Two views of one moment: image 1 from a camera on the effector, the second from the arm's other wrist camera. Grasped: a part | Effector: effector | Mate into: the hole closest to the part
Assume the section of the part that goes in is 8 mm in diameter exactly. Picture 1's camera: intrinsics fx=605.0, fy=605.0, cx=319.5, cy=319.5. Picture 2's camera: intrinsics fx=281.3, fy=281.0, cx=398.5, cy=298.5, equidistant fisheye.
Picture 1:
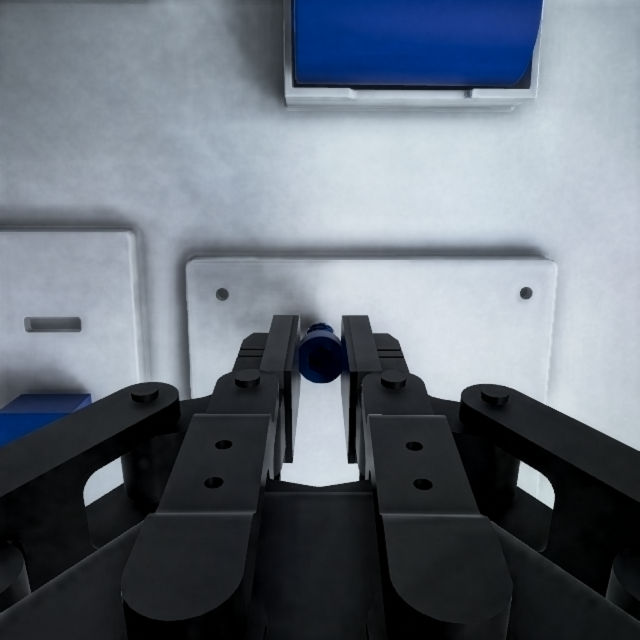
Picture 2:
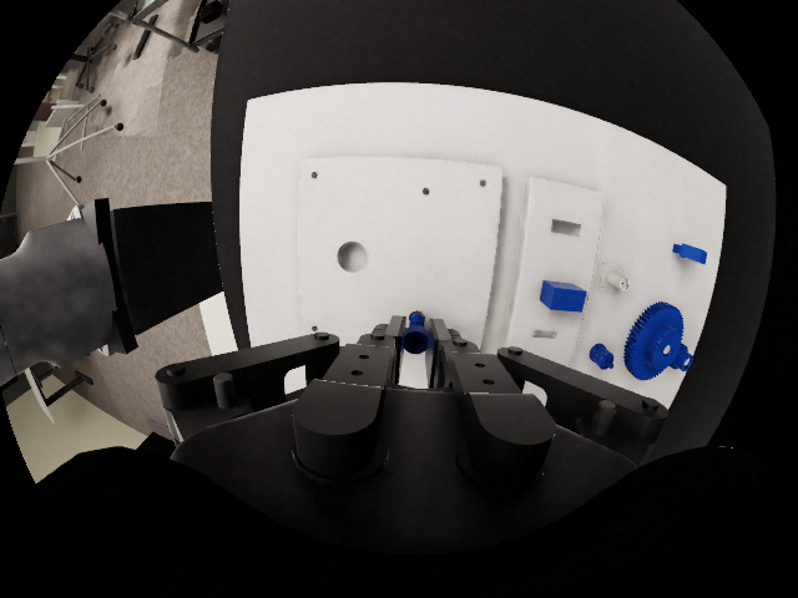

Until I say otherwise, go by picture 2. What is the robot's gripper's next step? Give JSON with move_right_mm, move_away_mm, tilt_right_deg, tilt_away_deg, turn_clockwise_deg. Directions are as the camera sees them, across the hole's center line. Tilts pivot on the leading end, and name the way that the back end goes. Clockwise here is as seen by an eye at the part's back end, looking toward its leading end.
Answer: {"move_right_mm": -0.1, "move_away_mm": -0.4, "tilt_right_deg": -1, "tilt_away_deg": -2, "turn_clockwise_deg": 0}
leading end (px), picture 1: (319, 336)
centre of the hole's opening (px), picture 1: (320, 337)
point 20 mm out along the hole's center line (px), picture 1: (321, 355)
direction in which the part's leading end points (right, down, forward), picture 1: [-0.01, -0.19, 0.98]
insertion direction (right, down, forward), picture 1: [-0.02, -0.22, 0.98]
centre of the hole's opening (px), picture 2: (417, 318)
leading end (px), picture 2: (417, 319)
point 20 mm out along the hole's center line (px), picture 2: (415, 333)
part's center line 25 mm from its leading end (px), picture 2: (415, 340)
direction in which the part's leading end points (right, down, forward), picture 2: [0.08, -0.33, 0.94]
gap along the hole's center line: 0.8 mm
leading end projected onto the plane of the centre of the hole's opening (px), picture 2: (417, 319)
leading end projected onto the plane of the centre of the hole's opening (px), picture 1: (319, 335)

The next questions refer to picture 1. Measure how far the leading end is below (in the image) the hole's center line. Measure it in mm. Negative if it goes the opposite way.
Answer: -0.4
